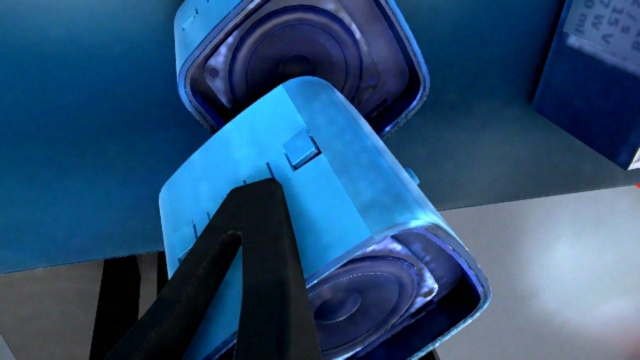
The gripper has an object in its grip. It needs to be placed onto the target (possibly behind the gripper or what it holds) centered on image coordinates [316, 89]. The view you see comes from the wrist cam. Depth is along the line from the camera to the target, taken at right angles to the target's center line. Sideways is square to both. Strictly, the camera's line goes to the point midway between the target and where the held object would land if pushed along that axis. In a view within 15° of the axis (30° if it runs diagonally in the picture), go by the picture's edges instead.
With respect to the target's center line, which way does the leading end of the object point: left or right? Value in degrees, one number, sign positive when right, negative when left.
-2

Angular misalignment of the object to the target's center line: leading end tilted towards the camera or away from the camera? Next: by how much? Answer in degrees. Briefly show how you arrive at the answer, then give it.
If it were straight, the object would be seen about 38° from end-on
It's seen about 45° from end-on
Its tail end leans 45 - 38 = 7° away from the camera, so its leading end points towards the camera
Answer: towards, 7°

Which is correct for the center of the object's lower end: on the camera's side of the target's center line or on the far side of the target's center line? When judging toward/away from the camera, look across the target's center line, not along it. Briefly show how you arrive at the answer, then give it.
Leading end at (287, 185), target at (316, 89)
Gap along the axis ≈ 6.5 mm
Pushed straight on, it lands at (283, 175)
Its miss has a component of 62.2 px away from the camera
Scale that way ≈ 2.34 px/mm
Offset = 62.2 / 2.34 = 26.6 mm
Answer: far side

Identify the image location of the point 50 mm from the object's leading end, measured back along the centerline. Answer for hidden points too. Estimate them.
(338, 296)

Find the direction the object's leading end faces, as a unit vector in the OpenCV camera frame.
[-0.35, -0.63, 0.69]

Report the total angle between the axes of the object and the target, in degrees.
7°
